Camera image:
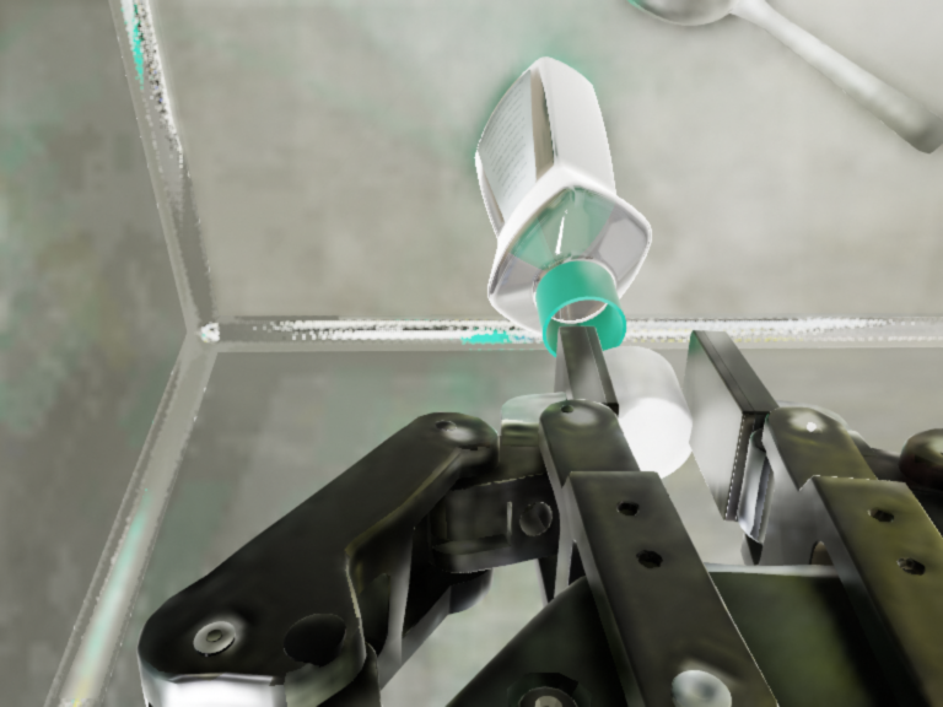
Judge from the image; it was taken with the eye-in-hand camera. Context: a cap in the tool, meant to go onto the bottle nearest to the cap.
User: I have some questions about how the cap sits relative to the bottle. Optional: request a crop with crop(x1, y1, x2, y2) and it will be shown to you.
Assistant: crop(490, 290, 750, 550)
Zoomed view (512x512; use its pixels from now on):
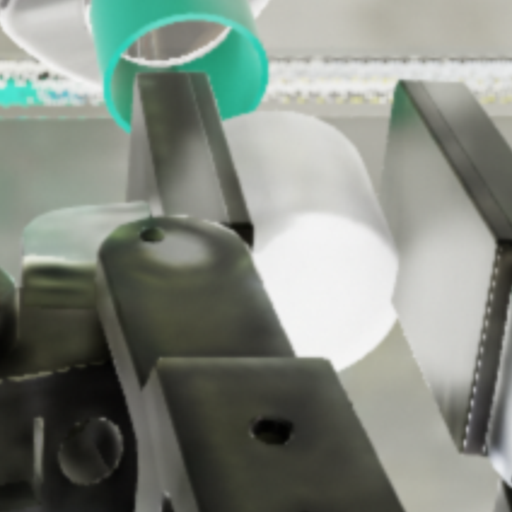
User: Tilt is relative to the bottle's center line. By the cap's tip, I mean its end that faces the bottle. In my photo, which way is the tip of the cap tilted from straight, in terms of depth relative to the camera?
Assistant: Away from the camera
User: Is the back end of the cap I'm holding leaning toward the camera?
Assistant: Yes.
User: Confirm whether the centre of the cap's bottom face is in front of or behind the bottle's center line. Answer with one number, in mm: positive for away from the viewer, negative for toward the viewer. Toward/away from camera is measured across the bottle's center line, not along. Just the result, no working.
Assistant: +1.8
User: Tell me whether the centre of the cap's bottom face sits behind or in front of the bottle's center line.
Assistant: Behind
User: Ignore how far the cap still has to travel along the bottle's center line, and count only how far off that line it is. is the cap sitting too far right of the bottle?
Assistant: yes
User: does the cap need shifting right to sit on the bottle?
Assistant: no
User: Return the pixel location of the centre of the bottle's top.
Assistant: (186, 82)
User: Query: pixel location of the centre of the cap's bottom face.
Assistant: (261, 198)
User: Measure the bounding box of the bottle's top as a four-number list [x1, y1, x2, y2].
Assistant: [103, 14, 268, 146]
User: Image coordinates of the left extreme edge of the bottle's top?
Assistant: (104, 103)
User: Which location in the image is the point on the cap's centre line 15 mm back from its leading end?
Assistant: (287, 283)
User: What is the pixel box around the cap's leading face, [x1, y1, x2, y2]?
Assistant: [156, 109, 366, 280]
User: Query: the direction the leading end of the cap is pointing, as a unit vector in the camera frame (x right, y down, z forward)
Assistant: [-0.03, -0.55, 0.83]
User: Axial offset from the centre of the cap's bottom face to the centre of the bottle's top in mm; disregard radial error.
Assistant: 21.2 mm
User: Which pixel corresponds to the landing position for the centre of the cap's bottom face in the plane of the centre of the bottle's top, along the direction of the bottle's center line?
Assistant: (228, 82)
